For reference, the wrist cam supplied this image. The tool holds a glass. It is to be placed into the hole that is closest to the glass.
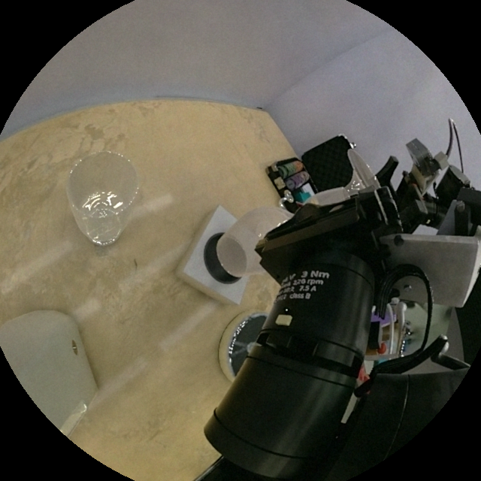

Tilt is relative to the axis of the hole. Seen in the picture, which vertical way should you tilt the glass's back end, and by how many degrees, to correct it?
Down, 8.9°

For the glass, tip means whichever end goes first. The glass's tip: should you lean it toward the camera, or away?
away

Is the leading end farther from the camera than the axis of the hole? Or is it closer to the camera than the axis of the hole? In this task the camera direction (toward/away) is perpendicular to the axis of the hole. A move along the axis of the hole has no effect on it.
closer

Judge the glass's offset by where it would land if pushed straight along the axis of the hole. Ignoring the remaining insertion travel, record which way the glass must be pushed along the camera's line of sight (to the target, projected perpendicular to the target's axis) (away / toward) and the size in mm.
Away, 4.5 mm

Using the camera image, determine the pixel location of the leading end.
(233, 256)

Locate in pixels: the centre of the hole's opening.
(226, 257)

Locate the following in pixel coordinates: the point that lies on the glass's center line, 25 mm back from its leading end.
(246, 248)

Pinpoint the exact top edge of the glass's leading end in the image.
(224, 236)

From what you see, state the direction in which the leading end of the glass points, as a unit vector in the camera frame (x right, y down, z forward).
[-0.71, 0.43, 0.56]

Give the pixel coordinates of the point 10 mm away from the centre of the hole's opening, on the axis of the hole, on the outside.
(230, 256)

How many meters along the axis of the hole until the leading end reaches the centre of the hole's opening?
Unclear from this far: roughly 0.0030 to 0.0320 m. A closer look would settle it.

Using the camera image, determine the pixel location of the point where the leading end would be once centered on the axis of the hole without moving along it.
(235, 254)

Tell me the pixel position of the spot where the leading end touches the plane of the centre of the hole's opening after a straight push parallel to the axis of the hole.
(224, 258)
